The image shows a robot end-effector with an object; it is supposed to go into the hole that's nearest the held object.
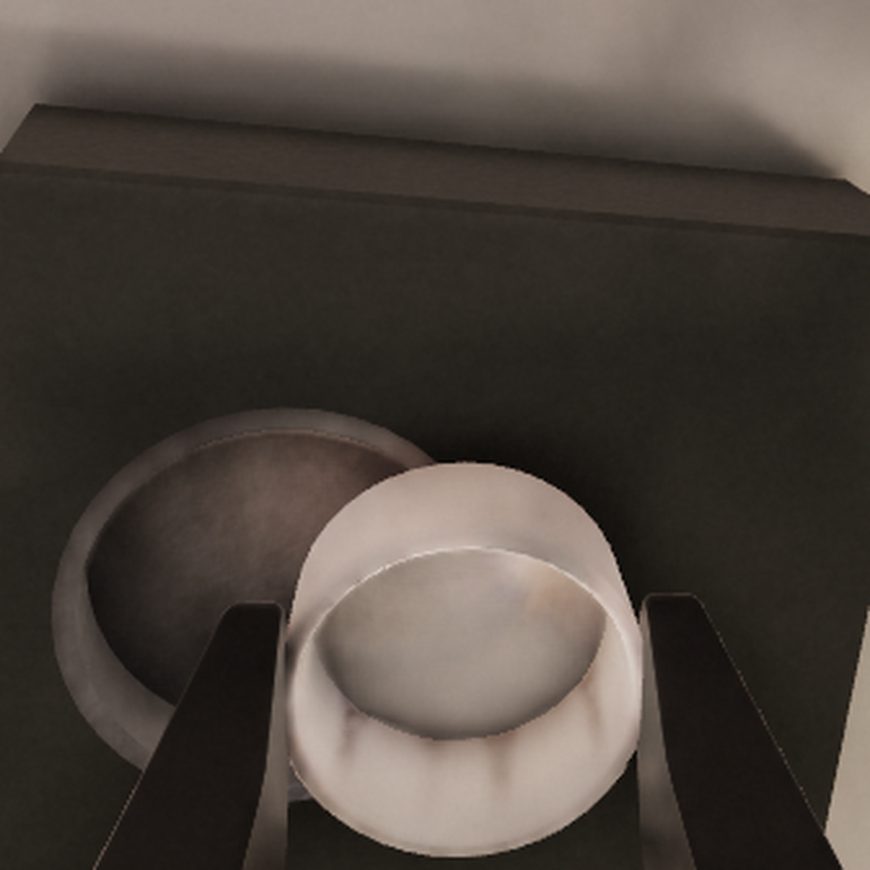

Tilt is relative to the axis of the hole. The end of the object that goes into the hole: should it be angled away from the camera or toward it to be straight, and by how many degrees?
Away from the camera, 2°
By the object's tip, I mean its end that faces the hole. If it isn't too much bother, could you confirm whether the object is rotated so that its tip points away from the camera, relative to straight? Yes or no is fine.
No
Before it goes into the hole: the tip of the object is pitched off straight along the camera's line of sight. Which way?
Toward the lens
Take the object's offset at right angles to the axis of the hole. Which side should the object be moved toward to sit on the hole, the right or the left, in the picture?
left
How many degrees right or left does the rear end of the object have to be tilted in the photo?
6° right.
